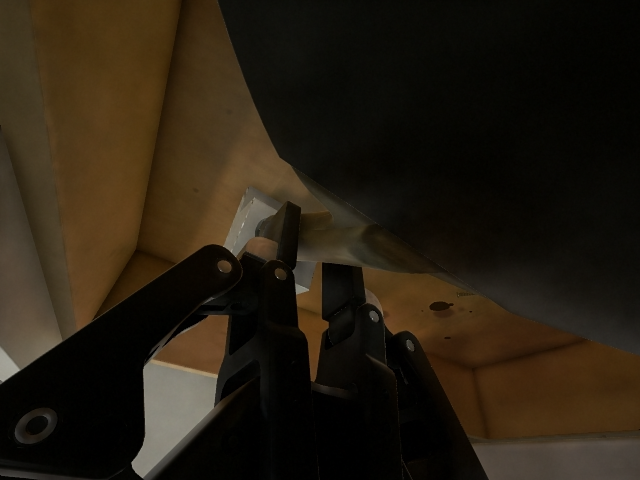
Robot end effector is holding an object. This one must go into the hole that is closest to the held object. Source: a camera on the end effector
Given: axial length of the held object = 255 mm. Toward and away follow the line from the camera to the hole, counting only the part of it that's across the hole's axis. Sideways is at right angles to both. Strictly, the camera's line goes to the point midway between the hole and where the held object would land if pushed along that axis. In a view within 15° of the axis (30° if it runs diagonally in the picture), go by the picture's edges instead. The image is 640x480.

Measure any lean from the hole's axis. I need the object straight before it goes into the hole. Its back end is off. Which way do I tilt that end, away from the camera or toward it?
Away from the camera.

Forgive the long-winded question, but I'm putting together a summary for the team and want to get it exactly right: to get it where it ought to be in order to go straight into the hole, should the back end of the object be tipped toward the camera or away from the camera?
Away

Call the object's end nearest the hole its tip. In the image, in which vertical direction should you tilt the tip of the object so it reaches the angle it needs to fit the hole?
Down

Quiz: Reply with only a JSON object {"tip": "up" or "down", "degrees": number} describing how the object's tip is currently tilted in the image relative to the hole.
{"tip": "up", "degrees": 12.1}
